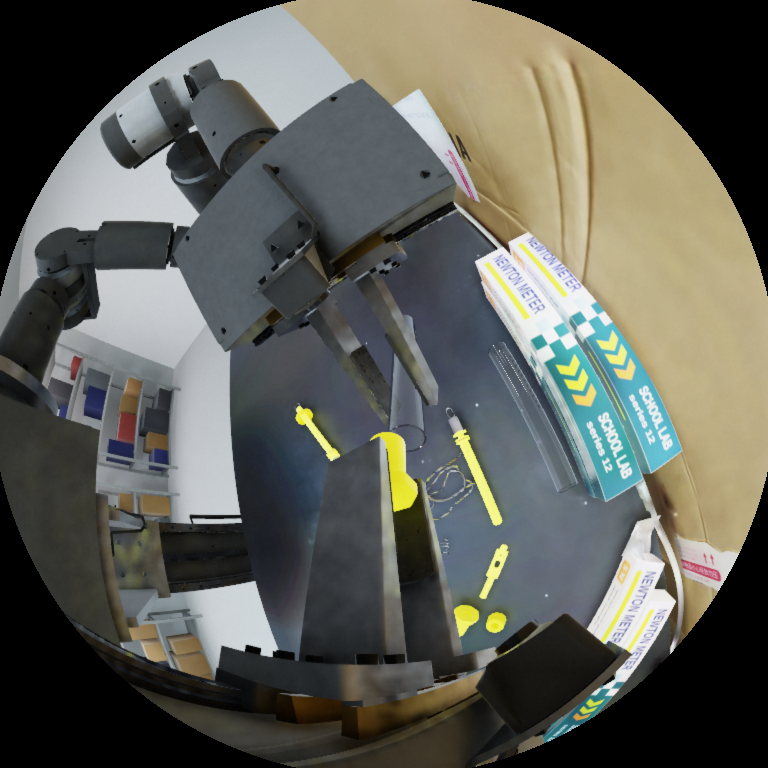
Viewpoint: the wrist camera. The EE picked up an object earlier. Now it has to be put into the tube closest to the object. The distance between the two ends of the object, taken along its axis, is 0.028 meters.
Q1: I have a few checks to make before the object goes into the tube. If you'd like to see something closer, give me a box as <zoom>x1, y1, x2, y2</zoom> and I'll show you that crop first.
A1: <zoom>330, 380, 470, 520</zoom>
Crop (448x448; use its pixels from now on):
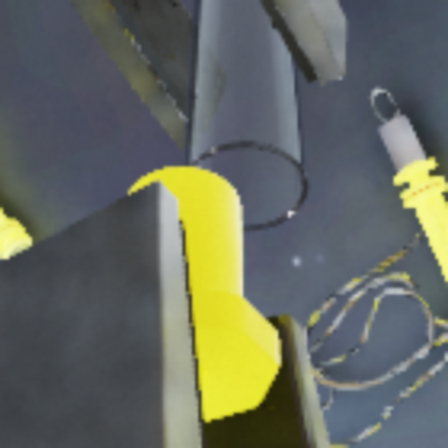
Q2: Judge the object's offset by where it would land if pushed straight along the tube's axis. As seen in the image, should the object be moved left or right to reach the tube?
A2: Right
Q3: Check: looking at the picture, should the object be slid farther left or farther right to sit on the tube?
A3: Farther right
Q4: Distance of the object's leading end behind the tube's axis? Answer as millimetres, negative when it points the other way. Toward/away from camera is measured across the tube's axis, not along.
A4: -3
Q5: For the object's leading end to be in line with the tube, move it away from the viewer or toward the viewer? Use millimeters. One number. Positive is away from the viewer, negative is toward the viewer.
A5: 3
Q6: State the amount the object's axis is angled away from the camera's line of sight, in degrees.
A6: 47
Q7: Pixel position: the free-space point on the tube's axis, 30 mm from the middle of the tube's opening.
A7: (245, 362)
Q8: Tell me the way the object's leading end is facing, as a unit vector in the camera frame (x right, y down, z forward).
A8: [0.04, -0.56, 0.82]
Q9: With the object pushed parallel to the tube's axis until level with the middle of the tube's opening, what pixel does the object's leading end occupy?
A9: (185, 176)
